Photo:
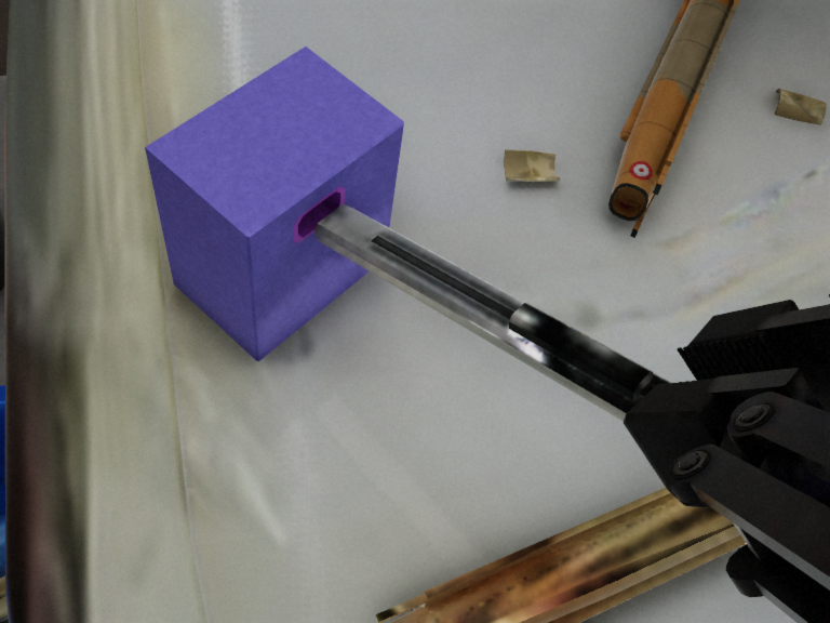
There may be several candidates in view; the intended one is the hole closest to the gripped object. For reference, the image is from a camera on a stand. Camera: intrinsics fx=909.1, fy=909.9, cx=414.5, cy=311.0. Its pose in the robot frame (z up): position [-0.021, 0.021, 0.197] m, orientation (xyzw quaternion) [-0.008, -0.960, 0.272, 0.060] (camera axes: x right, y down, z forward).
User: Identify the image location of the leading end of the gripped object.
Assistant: (332, 222)
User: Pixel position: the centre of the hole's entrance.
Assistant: (319, 214)
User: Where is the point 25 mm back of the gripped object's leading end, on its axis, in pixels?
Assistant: (418, 271)
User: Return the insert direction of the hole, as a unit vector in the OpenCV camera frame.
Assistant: [-0.73, -0.62, 0.29]
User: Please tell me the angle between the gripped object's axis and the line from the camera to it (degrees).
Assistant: 51
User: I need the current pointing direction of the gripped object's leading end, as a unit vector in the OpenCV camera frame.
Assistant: [-0.73, -0.44, 0.52]
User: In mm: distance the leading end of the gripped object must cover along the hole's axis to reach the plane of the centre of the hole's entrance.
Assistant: 4.4 mm
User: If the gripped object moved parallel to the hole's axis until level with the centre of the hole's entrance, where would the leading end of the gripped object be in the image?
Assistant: (317, 210)
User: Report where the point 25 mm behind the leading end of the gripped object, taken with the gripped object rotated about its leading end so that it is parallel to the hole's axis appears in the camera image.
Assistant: (418, 294)
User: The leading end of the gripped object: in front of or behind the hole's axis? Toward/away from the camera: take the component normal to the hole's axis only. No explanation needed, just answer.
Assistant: in front
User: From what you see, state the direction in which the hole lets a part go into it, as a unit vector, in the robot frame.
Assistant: [0.70, -0.71, 0.00]
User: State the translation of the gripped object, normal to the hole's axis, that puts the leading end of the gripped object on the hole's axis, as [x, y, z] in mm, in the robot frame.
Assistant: [-0.4, -0.4, -2.0]
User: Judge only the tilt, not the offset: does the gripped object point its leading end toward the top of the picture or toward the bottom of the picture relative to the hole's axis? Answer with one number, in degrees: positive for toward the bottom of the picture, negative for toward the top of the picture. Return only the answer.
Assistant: 8
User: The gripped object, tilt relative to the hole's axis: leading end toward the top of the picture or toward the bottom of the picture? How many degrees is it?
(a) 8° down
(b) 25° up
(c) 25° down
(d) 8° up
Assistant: a
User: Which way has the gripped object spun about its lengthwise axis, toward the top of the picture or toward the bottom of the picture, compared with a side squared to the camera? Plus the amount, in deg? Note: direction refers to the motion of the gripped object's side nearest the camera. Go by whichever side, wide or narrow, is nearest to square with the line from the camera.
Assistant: 35° up
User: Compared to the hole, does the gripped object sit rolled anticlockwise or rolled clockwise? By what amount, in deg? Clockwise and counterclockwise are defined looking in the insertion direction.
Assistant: 0°
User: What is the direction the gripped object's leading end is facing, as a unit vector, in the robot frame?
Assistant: [0.67, -0.68, -0.29]
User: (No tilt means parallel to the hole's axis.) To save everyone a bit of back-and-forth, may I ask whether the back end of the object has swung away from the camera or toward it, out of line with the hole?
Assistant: Toward
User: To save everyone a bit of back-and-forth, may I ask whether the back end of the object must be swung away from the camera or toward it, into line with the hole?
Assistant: Away
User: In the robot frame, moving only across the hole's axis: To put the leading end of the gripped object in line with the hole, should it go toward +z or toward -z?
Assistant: -z
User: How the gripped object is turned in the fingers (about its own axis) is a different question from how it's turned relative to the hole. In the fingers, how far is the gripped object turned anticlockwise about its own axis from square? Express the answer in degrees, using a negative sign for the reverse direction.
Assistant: 0
